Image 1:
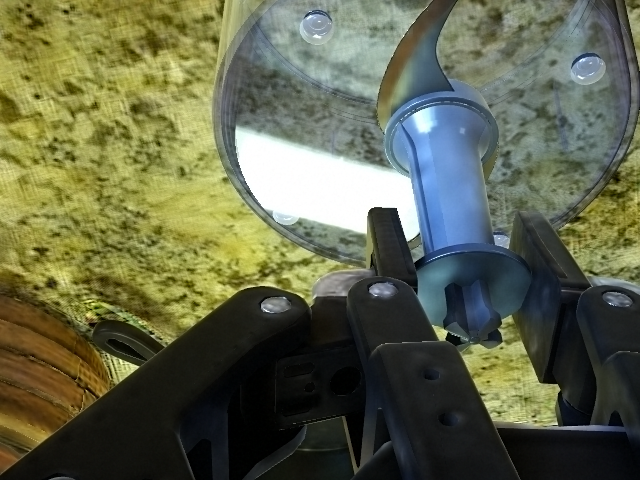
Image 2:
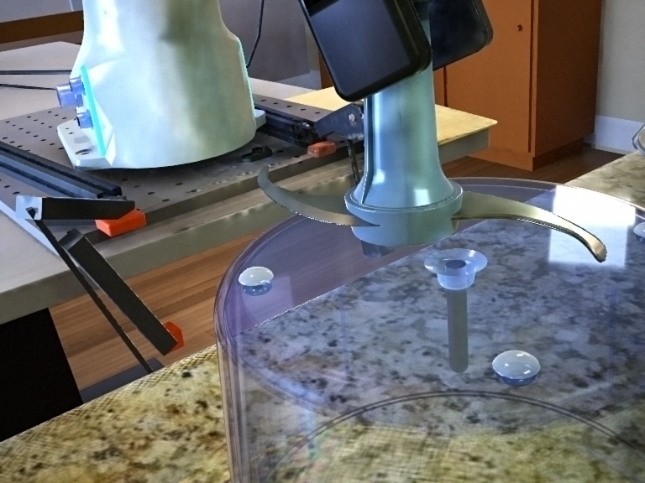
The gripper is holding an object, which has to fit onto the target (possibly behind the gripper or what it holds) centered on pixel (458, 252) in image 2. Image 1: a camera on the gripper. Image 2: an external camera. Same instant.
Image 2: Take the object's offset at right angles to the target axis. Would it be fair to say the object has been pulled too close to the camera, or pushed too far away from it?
pushed

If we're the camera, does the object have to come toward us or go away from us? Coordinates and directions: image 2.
toward us

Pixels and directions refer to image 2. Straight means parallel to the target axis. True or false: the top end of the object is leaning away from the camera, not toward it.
True

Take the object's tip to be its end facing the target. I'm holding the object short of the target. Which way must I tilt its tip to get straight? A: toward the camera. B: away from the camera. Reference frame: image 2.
B

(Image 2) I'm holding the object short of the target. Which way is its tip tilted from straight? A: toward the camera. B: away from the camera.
A

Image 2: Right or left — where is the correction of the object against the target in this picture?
Right
